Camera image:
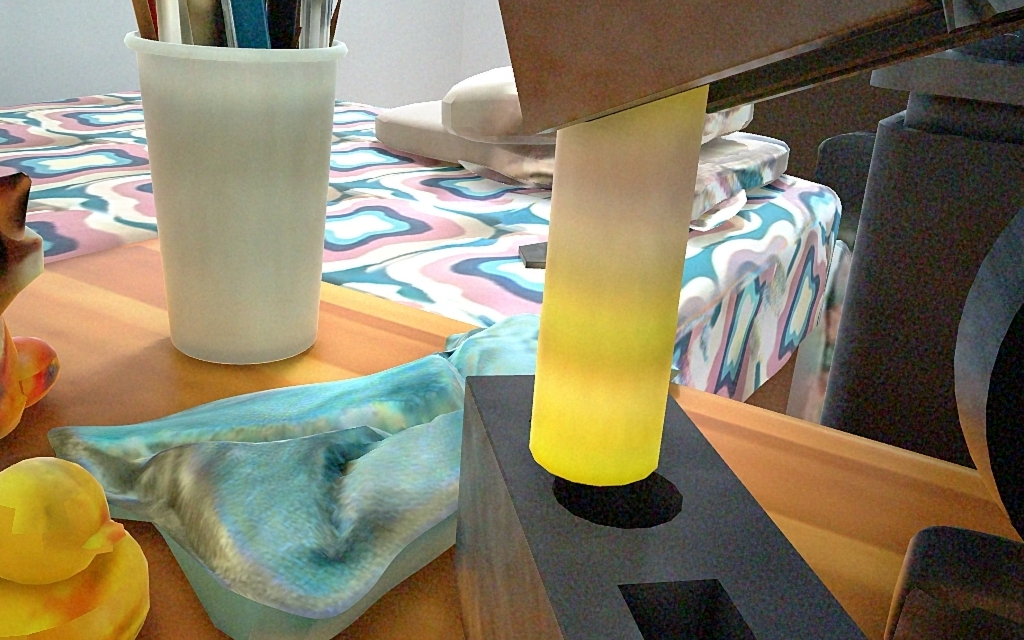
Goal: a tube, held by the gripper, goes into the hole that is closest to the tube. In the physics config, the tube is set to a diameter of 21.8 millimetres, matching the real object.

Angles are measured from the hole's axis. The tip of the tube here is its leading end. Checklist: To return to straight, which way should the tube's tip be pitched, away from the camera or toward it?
The tip should be pitched 2° toward the camera.

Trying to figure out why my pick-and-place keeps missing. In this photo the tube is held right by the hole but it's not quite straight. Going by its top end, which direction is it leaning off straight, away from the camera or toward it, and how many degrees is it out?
Toward the camera, 2°

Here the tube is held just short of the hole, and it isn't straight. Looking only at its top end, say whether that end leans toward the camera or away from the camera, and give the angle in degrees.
Toward the camera, 2°

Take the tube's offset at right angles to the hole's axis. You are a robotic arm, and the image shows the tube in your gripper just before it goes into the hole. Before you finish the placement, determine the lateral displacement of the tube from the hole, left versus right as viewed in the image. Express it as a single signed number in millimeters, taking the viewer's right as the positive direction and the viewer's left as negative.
-5 mm

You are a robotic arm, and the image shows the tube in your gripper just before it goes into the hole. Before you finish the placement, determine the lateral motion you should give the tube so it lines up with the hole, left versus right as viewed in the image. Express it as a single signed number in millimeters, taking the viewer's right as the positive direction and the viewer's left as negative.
+5 mm

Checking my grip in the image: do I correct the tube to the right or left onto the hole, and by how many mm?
Right, 5 mm

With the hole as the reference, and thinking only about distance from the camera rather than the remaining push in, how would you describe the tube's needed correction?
Further from the camera

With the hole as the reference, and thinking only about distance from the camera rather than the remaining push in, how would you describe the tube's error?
Closer to the camera than the target
